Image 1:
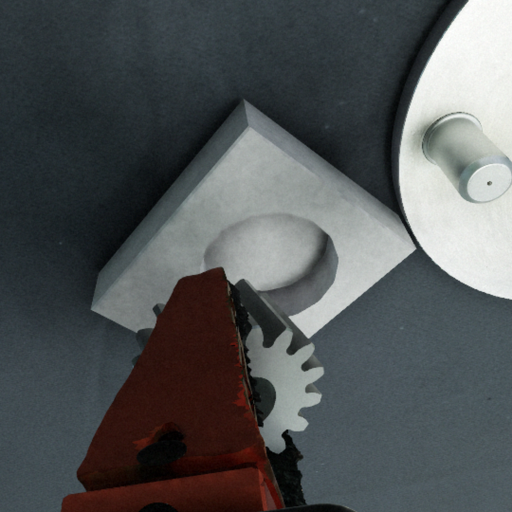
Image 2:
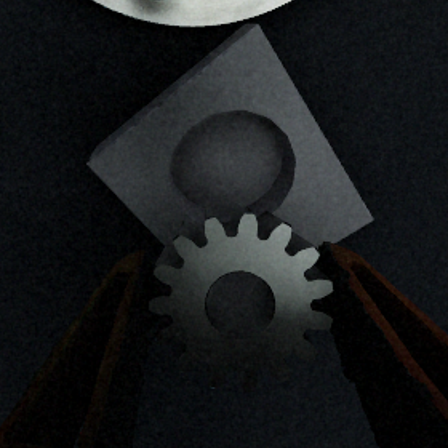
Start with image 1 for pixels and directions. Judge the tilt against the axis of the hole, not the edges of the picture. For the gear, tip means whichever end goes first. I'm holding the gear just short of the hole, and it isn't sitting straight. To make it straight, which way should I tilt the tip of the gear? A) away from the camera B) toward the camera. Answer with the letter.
B

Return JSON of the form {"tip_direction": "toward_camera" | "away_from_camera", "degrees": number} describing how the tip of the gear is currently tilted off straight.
{"tip_direction": "away_from_camera", "degrees": 9}

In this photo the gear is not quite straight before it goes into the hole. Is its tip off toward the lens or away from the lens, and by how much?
Away from the lens, 9°

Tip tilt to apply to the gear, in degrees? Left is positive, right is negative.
-20°

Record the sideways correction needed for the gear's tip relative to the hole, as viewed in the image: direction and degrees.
Right, 20°

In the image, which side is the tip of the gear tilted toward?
Left

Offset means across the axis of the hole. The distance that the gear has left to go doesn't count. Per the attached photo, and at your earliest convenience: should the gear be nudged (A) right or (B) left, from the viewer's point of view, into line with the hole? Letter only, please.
A
